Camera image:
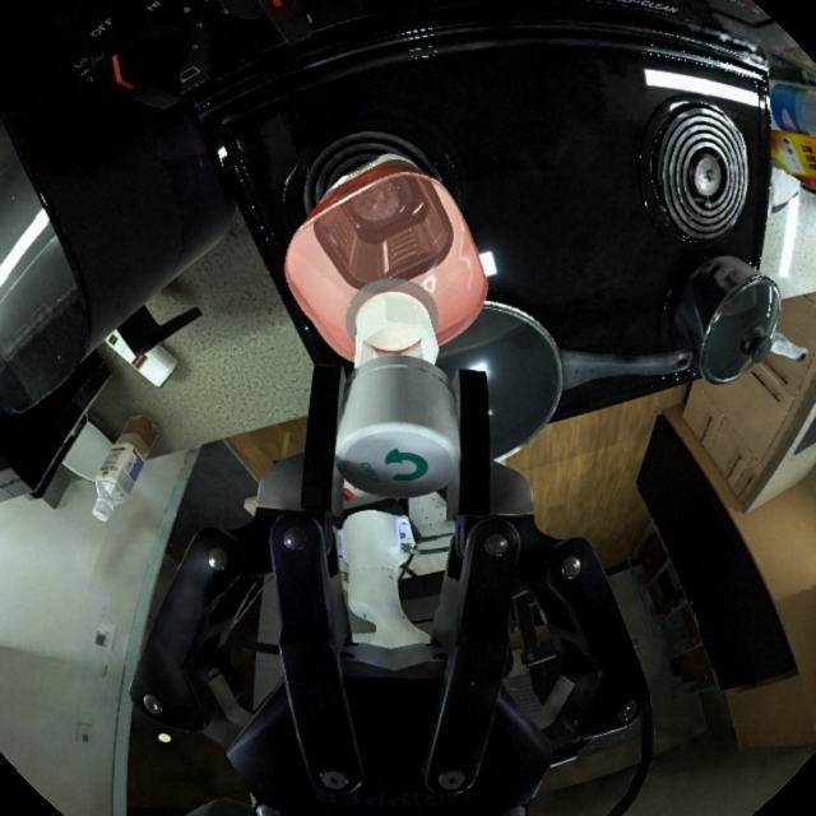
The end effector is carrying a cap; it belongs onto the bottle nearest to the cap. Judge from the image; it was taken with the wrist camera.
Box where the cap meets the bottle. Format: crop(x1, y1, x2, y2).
crop(300, 280, 510, 490)
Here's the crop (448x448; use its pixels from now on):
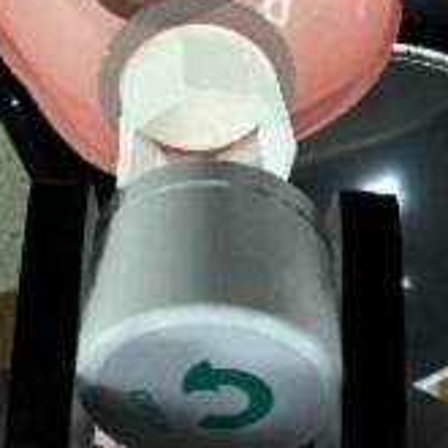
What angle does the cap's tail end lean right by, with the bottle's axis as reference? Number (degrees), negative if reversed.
-5
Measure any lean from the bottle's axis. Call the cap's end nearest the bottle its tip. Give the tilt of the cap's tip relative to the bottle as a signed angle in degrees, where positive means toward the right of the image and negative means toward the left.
+5°
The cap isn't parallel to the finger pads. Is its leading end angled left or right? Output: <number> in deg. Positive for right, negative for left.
0
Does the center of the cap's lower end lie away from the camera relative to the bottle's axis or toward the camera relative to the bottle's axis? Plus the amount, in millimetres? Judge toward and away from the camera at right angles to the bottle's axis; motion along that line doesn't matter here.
away, 4.0 mm
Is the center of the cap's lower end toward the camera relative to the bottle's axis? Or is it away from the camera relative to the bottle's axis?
away
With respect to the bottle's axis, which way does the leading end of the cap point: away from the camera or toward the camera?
toward
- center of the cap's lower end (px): (212, 256)
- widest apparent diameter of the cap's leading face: 239 px
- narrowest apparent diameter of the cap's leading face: 175 px
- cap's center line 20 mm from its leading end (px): (209, 379)
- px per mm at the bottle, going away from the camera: 5.9
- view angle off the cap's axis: 44°
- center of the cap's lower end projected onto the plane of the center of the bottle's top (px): (206, 190)
